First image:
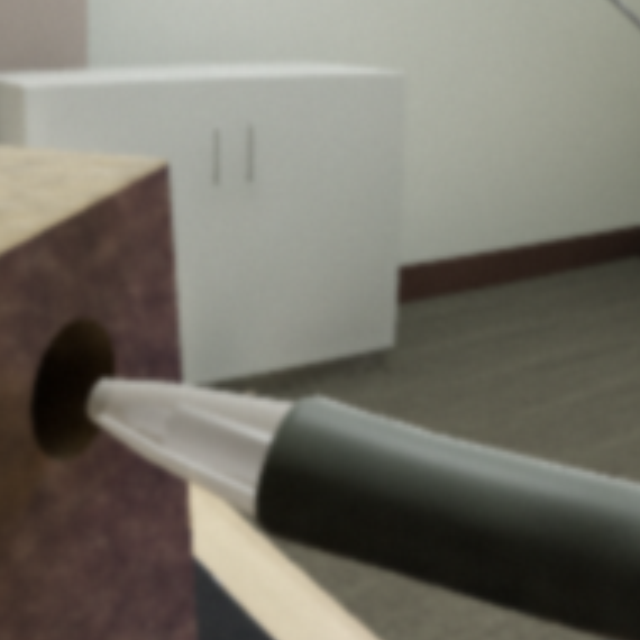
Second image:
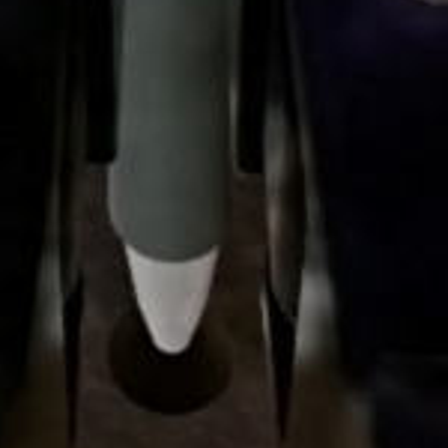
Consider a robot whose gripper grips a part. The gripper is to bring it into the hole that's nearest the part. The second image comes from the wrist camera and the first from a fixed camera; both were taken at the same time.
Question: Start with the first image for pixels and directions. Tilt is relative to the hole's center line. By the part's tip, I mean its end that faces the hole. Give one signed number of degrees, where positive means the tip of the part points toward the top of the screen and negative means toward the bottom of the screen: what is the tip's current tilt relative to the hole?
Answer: 6
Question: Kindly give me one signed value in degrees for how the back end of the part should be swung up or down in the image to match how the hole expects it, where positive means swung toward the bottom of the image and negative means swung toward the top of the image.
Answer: -6°
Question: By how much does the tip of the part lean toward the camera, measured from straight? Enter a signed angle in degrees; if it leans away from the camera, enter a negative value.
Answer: 3°
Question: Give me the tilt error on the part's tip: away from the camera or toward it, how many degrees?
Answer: Toward the camera, 3°
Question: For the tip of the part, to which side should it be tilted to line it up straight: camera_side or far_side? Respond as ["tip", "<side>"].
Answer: ["tip", "far_side"]
